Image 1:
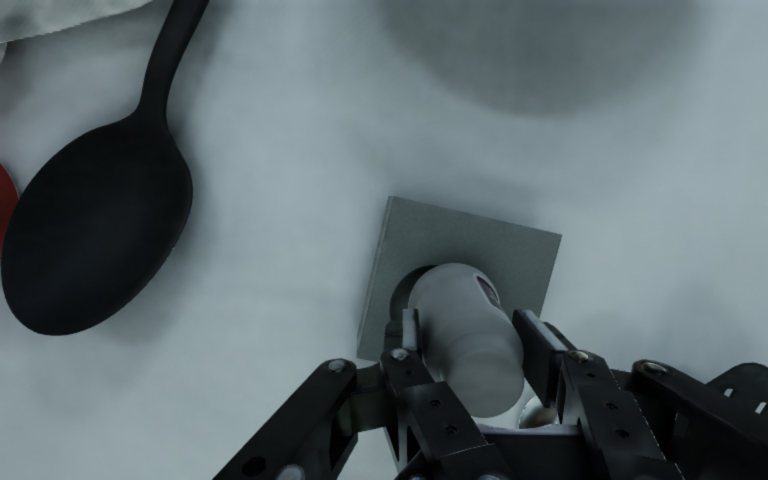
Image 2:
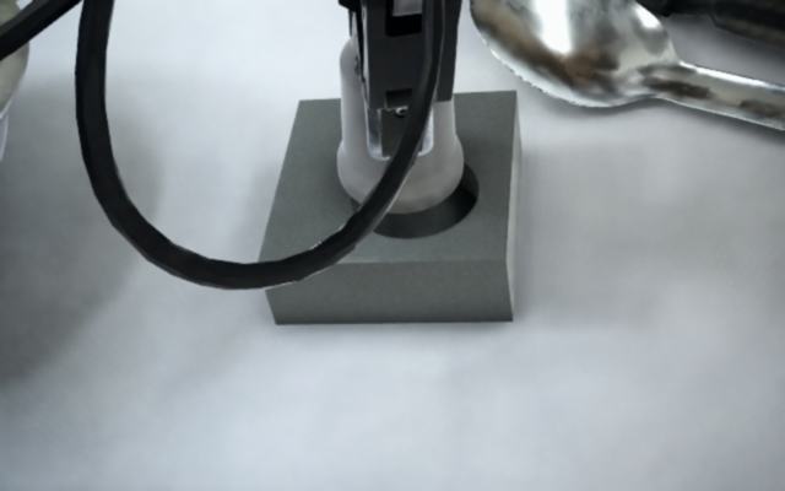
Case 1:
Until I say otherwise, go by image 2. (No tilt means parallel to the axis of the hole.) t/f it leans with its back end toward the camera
true
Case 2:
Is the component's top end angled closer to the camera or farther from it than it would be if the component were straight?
It's angled closer to the camera.
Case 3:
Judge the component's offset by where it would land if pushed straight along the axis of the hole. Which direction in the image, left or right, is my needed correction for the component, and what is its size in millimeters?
Right, 3 mm
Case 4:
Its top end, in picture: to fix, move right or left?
left
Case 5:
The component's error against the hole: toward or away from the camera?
Away
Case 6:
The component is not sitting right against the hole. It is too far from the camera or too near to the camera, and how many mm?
Too far from the camera, by 9 mm.
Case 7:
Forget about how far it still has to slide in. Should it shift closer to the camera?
Yes
